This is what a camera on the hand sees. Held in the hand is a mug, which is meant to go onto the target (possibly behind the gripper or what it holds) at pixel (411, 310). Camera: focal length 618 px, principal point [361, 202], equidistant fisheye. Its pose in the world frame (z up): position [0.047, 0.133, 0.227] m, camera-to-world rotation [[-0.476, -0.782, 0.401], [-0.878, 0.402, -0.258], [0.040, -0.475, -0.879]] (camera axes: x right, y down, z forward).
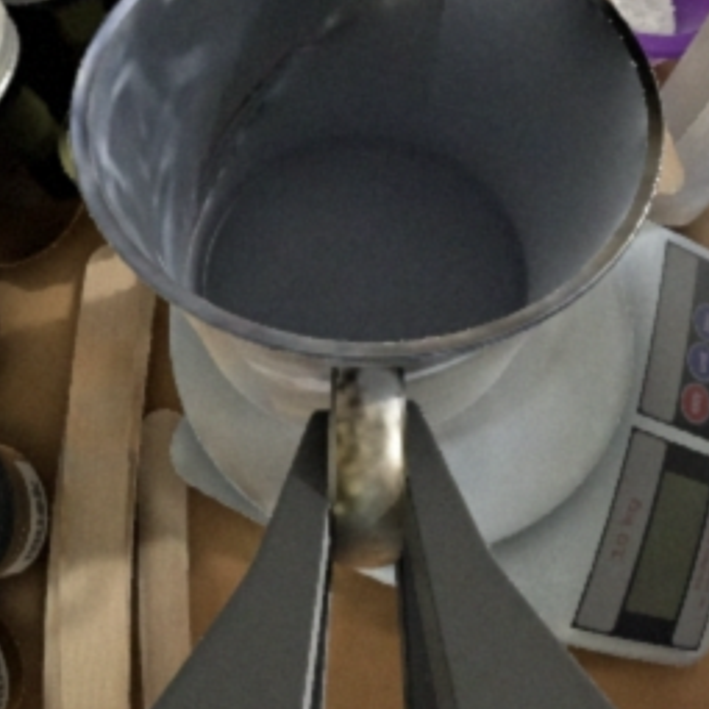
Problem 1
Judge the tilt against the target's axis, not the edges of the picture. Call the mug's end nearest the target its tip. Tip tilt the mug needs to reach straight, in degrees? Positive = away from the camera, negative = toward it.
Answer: +2°
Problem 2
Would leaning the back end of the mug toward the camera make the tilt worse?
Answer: No
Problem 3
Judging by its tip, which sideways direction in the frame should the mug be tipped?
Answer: Left
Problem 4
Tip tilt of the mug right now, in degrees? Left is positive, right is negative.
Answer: -2°
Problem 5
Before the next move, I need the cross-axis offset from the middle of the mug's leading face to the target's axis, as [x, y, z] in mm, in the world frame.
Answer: [-8.6, -14.6, 0.0]
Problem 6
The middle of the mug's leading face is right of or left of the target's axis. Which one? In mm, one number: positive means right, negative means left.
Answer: -17
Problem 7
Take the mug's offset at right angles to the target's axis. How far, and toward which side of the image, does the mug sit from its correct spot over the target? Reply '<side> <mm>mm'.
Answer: left 17mm
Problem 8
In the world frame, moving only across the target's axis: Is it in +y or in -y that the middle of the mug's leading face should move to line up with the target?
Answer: -y
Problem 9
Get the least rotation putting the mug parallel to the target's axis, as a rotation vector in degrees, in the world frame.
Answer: [0, -3, 0]
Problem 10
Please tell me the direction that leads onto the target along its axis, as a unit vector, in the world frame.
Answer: [0.00, 0.00, -1.00]
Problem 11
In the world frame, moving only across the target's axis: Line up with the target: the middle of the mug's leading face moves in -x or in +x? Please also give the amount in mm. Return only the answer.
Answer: -x, 9 mm
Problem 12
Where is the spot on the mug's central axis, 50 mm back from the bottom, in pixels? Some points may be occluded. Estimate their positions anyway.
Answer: [365, 178]
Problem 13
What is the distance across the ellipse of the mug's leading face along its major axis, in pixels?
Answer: 311 px
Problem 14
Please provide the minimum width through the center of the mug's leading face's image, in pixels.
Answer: 284 px
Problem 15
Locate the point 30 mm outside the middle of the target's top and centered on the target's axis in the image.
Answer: [423, 276]
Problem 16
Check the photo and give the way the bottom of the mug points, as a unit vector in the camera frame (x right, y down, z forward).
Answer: [-0.01, 0.51, 0.86]
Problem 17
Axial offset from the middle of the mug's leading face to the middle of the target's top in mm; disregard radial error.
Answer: Unclear from this far: roughly 25 to 45 mm. A closer look would help.
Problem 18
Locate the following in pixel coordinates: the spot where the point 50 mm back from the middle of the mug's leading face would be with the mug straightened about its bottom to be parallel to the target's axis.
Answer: [372, 188]
